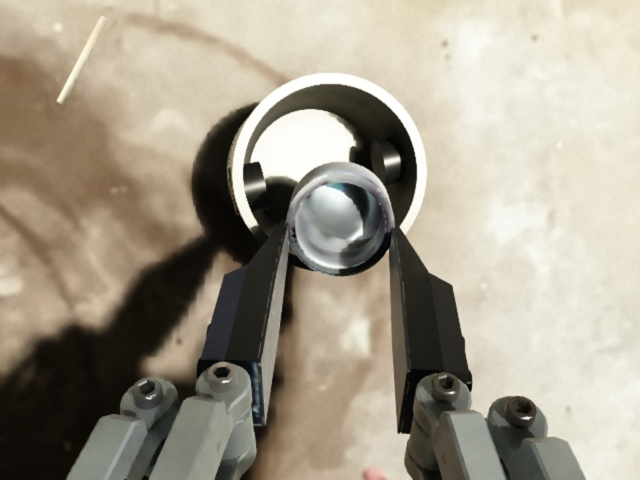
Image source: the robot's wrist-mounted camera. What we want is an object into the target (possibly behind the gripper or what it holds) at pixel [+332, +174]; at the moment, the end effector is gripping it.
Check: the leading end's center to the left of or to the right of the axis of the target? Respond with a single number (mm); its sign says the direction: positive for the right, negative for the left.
0

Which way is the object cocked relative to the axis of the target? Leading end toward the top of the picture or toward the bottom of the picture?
Up

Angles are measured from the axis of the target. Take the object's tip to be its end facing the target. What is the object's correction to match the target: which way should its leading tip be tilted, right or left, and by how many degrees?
Left, 13 degrees

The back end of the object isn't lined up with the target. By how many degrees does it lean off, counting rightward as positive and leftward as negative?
-13°

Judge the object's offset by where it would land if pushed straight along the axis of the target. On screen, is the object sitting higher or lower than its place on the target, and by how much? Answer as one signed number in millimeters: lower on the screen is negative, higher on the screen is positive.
-10 mm

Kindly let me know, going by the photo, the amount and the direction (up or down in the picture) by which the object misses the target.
Down, 10 mm
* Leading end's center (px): (339, 209)
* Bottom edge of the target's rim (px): (332, 263)
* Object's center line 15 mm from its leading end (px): (338, 226)
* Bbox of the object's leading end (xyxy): [290, 160, 389, 256]
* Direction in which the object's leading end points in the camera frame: [0.05, -0.35, 0.93]
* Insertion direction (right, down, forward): [-0.19, -0.12, 0.97]

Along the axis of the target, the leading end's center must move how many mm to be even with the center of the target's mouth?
Can't tell exactly from nearly end-on: about 6 to 26 mm. A look from the side would help.
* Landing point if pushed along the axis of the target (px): (333, 207)
